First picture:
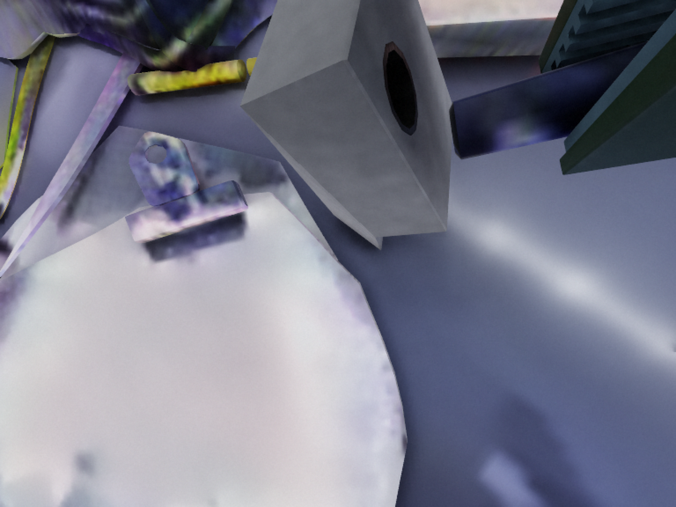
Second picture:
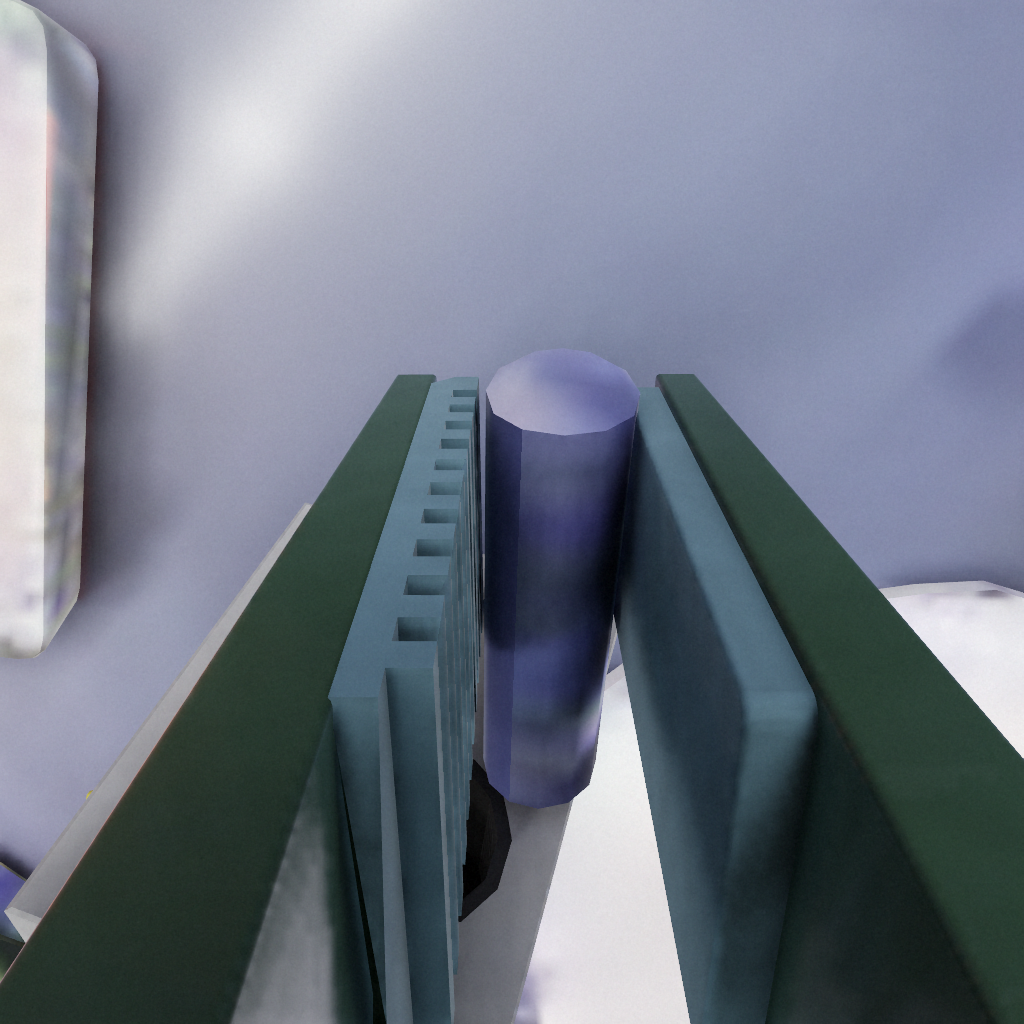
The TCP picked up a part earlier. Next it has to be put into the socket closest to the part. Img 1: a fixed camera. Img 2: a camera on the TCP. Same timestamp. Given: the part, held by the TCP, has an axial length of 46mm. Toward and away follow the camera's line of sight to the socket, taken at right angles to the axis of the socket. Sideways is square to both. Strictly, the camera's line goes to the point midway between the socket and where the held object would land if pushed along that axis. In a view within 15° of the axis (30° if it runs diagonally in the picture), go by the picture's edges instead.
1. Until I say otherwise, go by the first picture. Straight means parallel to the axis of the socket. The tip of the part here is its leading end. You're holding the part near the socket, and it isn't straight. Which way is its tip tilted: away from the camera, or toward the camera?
toward
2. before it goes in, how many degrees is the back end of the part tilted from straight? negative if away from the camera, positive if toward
-10°
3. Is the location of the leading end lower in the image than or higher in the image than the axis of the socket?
lower
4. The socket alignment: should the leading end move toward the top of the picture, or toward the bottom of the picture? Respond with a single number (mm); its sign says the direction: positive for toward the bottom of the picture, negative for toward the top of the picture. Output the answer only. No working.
-11.7
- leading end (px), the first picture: (452, 132)
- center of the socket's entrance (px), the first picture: (402, 91)
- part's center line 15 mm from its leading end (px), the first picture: (529, 112)
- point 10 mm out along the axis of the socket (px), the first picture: (445, 76)
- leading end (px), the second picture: (539, 765)
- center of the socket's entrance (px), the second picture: (424, 831)
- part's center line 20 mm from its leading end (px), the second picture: (546, 626)
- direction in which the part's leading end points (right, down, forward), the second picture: [-0.02, 0.83, 0.56]
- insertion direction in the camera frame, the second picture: [-0.11, 0.73, 0.67]
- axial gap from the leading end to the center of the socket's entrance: 10.5 mm
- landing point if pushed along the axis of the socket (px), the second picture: (527, 813)
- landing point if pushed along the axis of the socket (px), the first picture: (407, 143)
